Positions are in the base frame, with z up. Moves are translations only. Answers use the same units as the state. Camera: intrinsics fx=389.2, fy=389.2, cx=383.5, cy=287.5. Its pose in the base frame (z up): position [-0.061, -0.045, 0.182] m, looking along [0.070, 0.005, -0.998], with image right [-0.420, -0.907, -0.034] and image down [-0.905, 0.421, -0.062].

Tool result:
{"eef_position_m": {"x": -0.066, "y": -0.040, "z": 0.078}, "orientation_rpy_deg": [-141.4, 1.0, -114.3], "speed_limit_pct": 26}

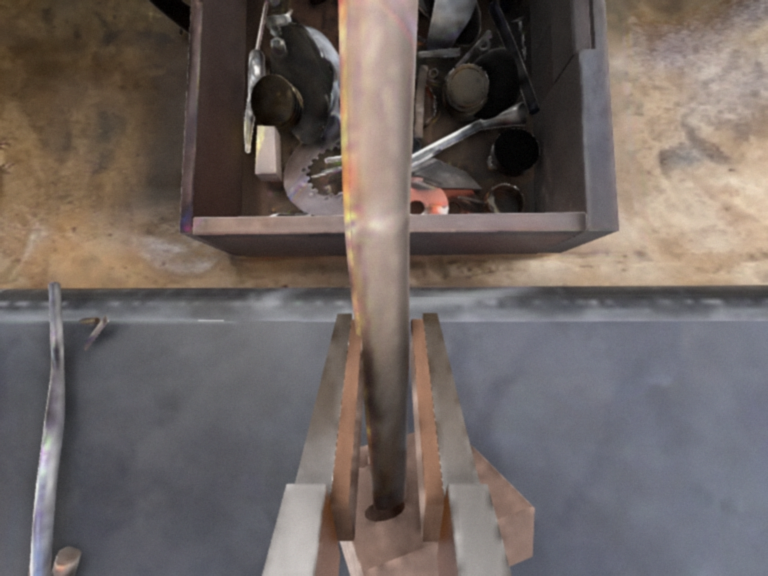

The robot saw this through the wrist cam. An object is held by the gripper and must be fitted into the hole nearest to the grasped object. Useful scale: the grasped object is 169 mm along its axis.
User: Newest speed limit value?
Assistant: 26%
